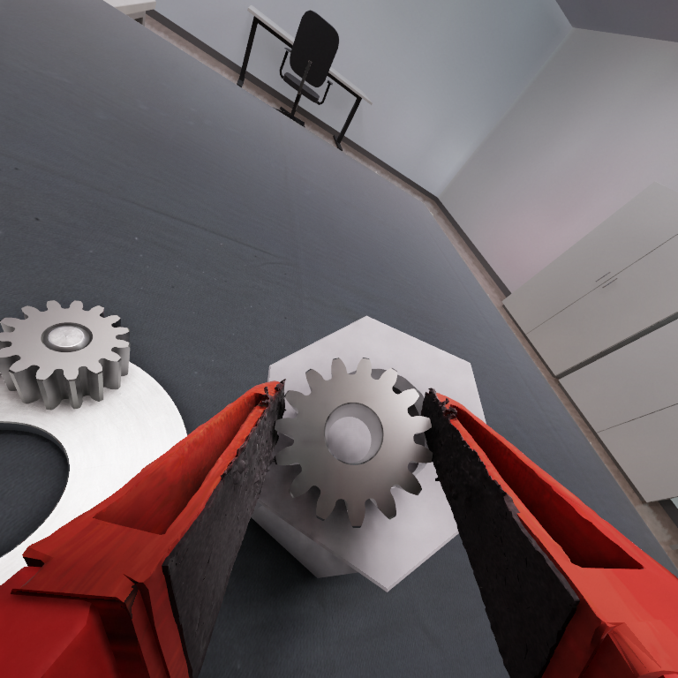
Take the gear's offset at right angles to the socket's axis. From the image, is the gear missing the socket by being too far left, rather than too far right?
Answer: Yes
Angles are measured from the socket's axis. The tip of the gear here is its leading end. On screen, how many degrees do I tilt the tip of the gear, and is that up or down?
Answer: 6°, down
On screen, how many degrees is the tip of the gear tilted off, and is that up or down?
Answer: 6°, up
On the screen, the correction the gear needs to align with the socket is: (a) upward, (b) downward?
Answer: (a) upward
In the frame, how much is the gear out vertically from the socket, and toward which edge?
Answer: 7 mm, toward the bottom edge
